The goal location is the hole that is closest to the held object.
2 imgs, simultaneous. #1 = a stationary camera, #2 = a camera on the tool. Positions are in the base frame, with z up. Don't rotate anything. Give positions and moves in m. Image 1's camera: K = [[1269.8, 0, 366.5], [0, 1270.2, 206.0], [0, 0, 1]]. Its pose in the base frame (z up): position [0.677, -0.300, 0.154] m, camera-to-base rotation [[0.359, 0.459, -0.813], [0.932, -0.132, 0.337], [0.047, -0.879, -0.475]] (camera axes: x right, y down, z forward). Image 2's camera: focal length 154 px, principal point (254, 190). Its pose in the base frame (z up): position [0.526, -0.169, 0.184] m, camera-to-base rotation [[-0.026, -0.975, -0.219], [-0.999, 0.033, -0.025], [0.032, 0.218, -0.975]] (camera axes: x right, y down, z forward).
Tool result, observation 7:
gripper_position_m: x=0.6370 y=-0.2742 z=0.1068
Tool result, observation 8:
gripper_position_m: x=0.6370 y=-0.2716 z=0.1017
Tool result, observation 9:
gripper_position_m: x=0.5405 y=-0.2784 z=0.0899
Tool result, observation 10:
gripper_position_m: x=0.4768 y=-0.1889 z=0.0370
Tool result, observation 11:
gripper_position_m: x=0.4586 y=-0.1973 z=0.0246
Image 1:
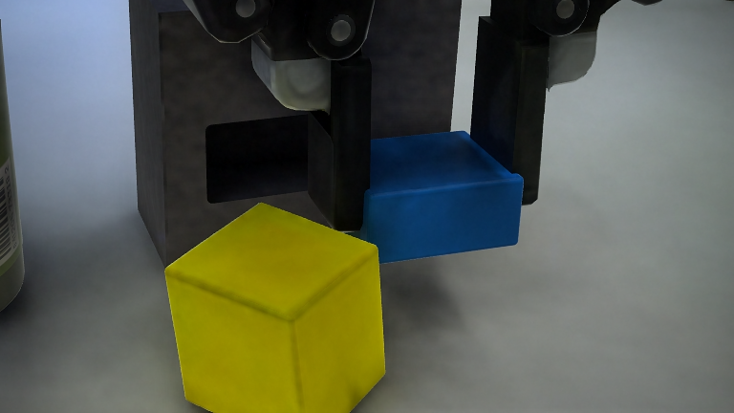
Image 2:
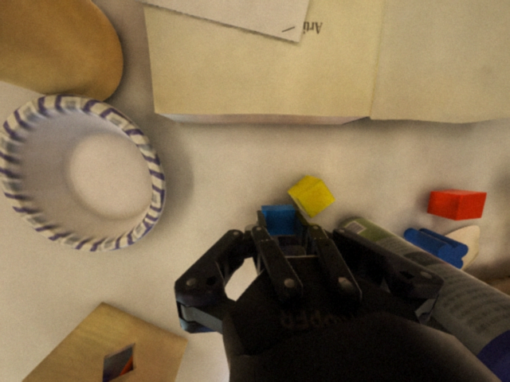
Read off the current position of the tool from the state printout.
x=0.4586 y=-0.1973 z=0.0246
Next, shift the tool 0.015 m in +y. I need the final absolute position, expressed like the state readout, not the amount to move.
x=0.4586 y=-0.1823 z=0.0246
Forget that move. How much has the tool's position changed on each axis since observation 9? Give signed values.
x=-0.0819 y=0.0811 z=-0.0653
